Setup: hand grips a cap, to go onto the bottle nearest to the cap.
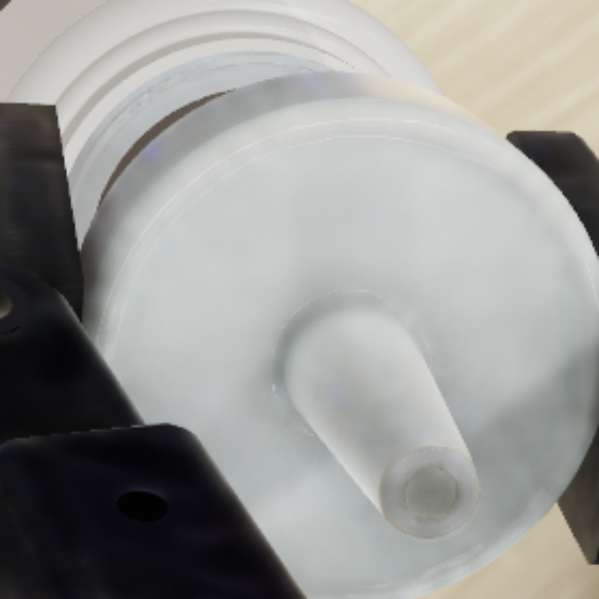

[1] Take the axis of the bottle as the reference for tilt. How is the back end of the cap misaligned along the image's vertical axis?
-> Tilted down
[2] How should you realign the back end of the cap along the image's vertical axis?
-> Tilt it up
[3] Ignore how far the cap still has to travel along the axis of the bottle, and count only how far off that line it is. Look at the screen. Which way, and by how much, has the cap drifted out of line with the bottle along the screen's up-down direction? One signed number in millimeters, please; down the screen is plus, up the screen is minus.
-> +1.2 mm
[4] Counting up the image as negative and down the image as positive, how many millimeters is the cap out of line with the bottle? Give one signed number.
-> +1.2 mm
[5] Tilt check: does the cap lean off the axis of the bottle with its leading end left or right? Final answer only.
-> Right
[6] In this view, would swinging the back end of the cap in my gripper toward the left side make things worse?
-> Yes
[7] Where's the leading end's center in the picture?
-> [321, 319]
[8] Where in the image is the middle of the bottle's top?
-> [258, 256]
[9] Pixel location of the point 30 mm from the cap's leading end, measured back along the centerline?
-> [417, 469]
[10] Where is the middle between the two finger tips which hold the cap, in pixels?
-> [267, 203]
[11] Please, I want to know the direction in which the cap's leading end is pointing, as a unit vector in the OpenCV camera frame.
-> [-0.05, -0.19, 0.98]
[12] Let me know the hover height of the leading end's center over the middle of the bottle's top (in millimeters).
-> 18.2 mm
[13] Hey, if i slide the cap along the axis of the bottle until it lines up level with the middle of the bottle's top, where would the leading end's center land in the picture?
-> [271, 269]
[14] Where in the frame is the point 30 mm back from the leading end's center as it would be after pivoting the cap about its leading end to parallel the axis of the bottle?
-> [437, 436]
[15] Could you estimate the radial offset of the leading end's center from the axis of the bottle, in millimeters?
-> 1.6 mm
